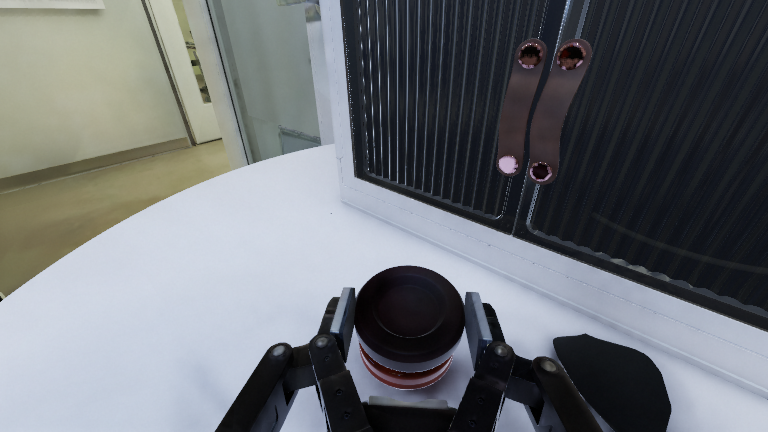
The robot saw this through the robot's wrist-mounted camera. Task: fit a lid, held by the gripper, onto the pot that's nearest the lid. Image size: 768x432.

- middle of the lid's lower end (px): (408, 320)
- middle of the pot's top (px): (406, 330)
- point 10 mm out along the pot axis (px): (406, 320)
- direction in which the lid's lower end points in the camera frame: [0.04, 0.79, 0.61]
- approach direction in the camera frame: [0.02, 0.85, 0.52]
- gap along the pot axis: 18.7 mm
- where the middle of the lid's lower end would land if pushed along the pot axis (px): (407, 339)
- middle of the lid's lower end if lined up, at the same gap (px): (406, 311)

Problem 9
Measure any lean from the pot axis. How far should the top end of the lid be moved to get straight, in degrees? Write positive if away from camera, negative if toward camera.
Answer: +6°

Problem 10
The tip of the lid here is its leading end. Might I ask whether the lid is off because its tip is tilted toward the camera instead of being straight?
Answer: No

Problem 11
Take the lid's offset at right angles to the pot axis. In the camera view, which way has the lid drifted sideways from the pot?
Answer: To the right

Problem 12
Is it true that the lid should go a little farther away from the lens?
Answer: Yes

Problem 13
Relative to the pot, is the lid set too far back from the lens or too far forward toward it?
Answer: Too far forward toward the lens, 6.9 mm.
